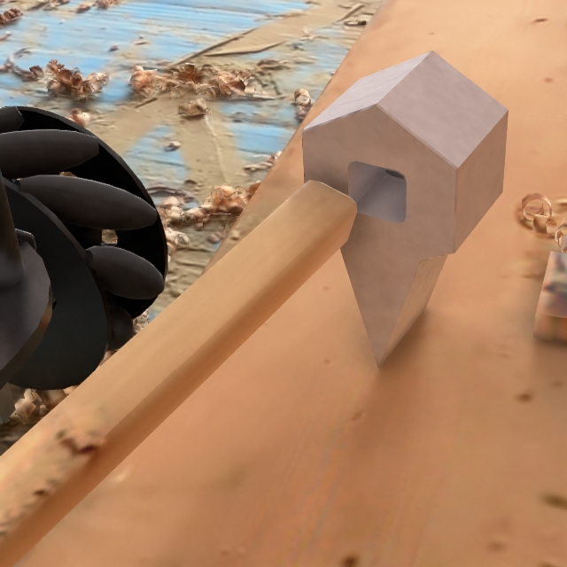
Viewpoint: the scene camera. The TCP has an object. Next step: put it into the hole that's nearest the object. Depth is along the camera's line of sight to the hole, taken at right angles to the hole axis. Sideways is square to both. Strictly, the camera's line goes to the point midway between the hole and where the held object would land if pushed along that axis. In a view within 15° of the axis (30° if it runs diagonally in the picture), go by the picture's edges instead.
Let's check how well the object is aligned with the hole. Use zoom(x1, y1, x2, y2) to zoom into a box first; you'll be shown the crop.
zoom(190, 110, 430, 350)
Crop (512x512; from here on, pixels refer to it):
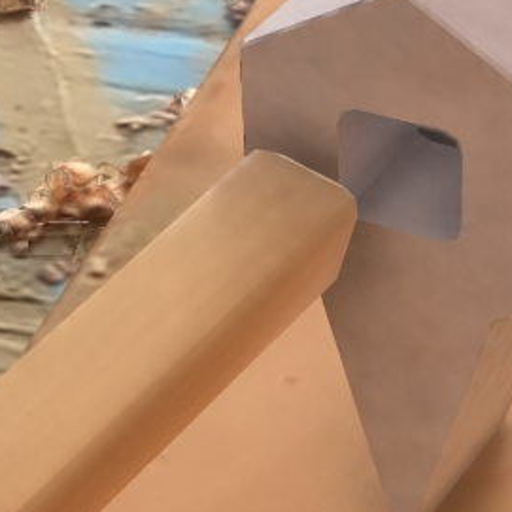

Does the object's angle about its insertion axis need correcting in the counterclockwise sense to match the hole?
Yes.

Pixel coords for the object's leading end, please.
(300, 210)

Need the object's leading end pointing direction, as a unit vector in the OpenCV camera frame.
[0.49, -0.48, 0.73]

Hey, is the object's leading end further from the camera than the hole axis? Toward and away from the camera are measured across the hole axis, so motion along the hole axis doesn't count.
Yes

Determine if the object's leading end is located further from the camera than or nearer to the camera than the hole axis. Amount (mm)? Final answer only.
Further, 13.7 mm

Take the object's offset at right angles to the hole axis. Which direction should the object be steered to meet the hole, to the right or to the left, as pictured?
It should be steered to the right.

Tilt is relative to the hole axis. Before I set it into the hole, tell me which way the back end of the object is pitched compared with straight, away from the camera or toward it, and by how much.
Toward the camera by 4.7°

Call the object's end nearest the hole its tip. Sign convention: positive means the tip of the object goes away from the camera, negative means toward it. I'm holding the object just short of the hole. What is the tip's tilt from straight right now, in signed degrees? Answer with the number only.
4.7

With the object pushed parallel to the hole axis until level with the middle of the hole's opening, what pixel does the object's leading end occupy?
(318, 192)

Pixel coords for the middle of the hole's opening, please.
(399, 175)

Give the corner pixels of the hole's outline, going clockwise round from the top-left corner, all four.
(336, 104), (462, 135), (461, 247), (339, 214)

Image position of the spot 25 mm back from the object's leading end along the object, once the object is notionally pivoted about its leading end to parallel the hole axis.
(218, 294)

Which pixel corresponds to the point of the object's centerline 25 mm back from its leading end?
(222, 284)

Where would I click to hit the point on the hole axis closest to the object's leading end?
(382, 194)

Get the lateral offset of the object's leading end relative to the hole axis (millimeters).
15.4 mm
